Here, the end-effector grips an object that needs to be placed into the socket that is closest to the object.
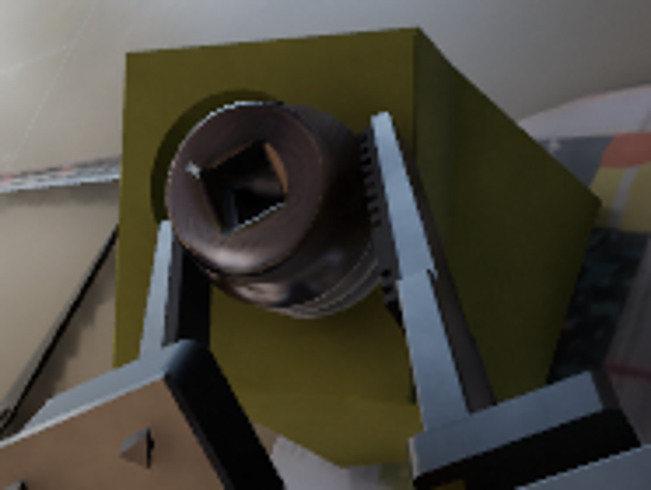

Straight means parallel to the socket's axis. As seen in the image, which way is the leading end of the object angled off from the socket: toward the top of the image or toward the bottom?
bottom

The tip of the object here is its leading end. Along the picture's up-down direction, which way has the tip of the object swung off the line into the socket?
Downward

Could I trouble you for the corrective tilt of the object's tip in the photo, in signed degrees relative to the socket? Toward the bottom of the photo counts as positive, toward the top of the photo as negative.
-4°

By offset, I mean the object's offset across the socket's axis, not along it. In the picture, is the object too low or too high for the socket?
It's too low in the picture.

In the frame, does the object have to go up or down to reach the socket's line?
It has to go up in the frame.

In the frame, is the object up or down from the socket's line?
It's down from the line in the frame.

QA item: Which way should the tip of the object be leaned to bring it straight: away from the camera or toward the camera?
The tip should be leaned 3° away from the camera.

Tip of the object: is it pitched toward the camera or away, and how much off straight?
Toward, 3°

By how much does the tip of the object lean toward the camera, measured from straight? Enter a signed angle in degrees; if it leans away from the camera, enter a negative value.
3°

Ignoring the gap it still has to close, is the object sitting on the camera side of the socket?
Yes
